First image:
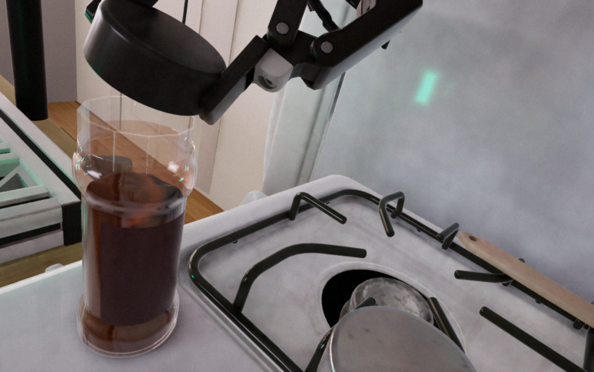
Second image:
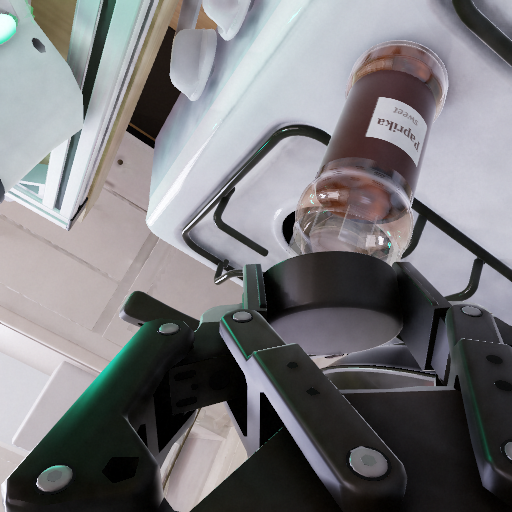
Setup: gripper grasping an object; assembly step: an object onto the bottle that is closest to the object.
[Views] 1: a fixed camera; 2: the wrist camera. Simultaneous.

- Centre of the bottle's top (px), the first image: (141, 114)
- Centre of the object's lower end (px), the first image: (151, 76)
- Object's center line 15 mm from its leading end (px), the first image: (166, 44)
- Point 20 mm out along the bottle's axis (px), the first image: (144, 63)
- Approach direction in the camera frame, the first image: [-0.24, 0.86, 0.45]
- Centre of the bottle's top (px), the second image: (337, 268)
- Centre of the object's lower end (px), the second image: (326, 284)
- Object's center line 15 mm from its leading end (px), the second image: (329, 323)
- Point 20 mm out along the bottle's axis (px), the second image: (322, 312)
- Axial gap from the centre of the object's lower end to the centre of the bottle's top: 13.2 mm
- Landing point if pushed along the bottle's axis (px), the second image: (336, 255)
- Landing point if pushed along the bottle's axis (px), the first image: (149, 107)

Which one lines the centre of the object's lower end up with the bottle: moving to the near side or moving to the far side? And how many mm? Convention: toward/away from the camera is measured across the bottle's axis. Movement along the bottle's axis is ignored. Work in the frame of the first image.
Near side, 8.8 mm

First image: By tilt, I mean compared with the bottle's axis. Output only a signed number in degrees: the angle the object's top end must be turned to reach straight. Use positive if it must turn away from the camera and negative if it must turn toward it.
11

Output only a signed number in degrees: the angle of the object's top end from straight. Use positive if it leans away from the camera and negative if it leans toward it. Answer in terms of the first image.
-11

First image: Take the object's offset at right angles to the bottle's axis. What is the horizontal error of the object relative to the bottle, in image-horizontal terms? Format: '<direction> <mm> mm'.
right 2.9 mm

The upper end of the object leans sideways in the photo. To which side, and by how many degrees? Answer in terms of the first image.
Right, 17°

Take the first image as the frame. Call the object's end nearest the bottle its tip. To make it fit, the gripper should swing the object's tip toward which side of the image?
Right

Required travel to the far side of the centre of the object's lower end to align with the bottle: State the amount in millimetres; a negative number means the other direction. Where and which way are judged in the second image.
+9.1

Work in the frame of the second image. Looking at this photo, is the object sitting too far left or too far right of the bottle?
It's sitting too far left.
